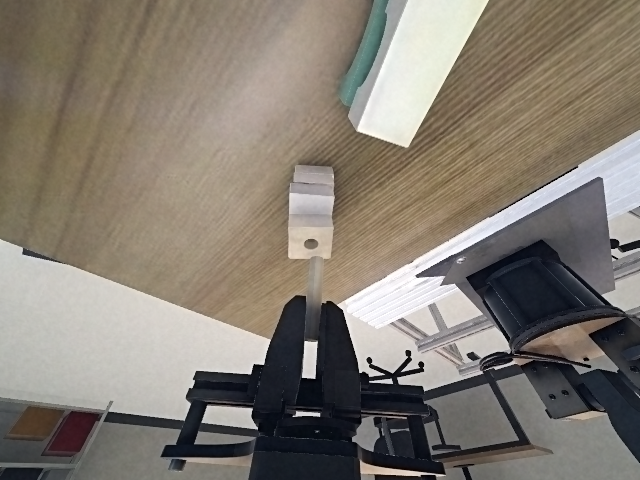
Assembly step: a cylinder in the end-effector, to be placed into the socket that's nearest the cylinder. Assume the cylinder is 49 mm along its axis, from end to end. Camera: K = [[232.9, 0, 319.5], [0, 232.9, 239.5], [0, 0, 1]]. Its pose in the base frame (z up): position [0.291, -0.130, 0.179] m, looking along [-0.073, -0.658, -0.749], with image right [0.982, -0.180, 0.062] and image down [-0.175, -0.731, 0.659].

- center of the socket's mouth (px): (311, 244)
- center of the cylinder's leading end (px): (317, 259)
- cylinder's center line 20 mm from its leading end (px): (315, 288)
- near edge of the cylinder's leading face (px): (316, 255)
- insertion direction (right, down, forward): [-0.06, -0.66, 0.75]
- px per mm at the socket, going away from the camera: 1.1
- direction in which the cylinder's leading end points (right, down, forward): [0.06, -0.84, 0.53]
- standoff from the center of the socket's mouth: 13.3 mm
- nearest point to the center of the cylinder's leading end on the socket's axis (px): (311, 258)
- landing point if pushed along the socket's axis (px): (316, 245)
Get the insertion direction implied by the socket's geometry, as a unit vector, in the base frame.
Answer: [0.00, 0.00, -1.00]
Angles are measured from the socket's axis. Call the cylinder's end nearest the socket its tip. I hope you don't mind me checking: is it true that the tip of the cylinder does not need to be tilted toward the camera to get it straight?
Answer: Yes
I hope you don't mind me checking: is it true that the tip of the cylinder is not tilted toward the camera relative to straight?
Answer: No
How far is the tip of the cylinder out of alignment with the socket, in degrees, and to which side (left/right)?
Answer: 7 degrees, right
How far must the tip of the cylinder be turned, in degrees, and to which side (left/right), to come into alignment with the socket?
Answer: 7 degrees, left
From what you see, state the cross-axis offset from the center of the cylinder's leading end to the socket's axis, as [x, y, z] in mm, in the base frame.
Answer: [-3.2, 1.6, 0.0]
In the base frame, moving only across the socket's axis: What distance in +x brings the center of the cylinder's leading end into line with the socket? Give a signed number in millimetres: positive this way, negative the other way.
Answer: -3.2
